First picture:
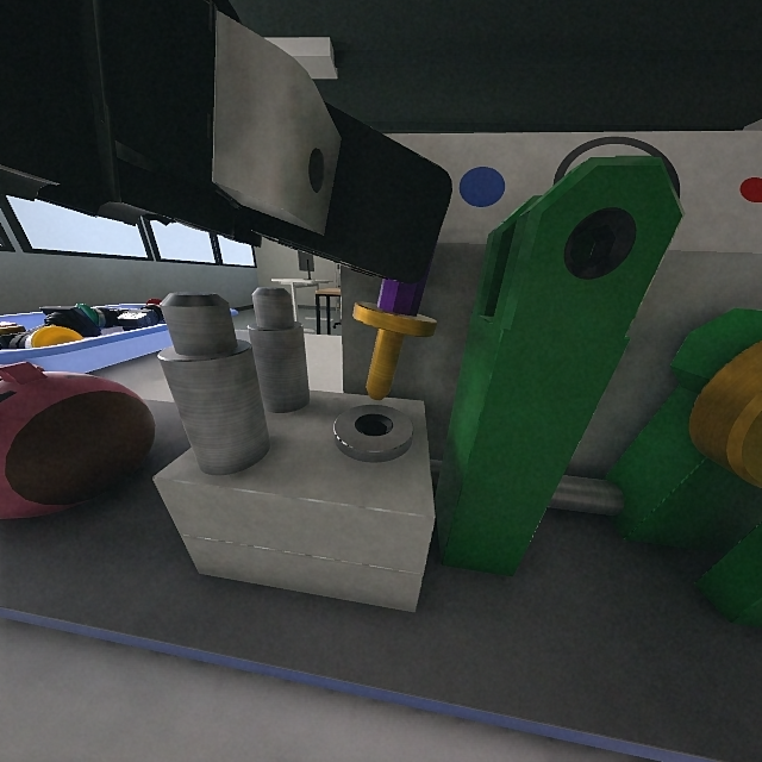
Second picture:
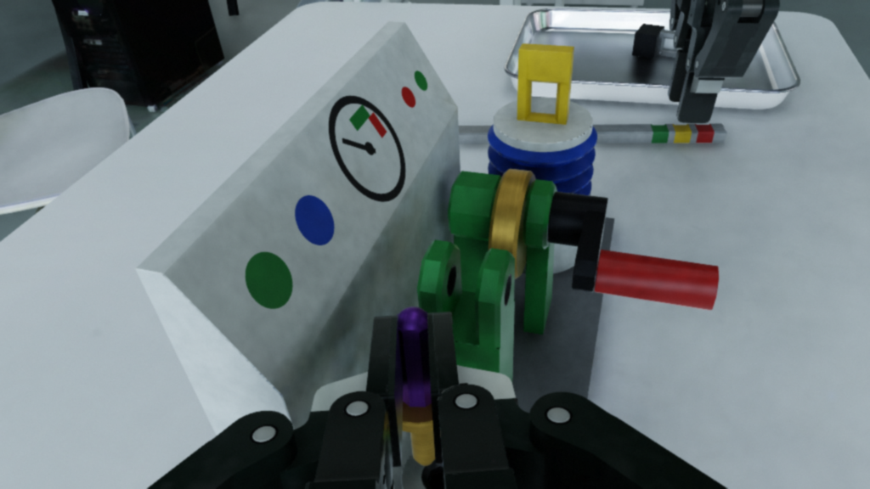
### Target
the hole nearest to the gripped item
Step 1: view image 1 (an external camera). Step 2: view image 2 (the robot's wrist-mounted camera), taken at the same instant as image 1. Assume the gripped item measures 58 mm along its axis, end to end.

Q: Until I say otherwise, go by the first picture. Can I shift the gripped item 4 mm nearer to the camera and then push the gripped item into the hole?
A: Not yet. Tilt the gripped item's top 10° to the left, pivoting on its leading end. Then make that move, and guide it straight in.
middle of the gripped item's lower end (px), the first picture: (376, 397)
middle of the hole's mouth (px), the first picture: (374, 424)
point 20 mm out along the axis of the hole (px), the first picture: (376, 367)
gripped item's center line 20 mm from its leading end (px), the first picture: (390, 338)
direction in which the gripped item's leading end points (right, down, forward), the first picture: [-0.22, 0.90, 0.37]
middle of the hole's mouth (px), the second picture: (440, 476)
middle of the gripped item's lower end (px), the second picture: (425, 460)
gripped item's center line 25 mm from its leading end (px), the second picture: (420, 401)
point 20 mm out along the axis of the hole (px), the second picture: (437, 440)
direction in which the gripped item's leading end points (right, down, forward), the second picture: [0.06, 0.88, 0.48]
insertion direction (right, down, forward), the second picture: [0.06, 0.78, 0.63]
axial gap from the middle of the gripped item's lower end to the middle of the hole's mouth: 8 mm
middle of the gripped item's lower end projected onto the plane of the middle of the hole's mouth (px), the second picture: (427, 473)
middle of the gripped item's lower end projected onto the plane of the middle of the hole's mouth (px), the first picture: (375, 416)
